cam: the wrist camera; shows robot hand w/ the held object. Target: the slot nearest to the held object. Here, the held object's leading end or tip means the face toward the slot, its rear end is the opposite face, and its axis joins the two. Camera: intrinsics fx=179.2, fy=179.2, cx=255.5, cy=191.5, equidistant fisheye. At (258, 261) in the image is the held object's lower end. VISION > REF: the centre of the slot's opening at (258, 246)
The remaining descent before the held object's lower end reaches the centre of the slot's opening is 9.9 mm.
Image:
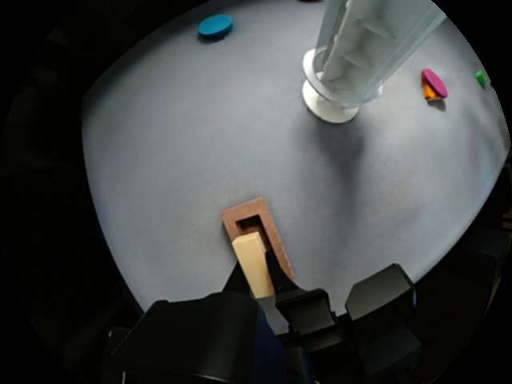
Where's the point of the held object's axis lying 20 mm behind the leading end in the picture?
(256, 269)
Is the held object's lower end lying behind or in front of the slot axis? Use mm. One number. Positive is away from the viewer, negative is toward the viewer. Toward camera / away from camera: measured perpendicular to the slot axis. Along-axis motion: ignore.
12.3
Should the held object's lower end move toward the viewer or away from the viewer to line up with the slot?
Toward
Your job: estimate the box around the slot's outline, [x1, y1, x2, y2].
[235, 214, 280, 273]
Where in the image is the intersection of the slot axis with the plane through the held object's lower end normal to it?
(257, 249)
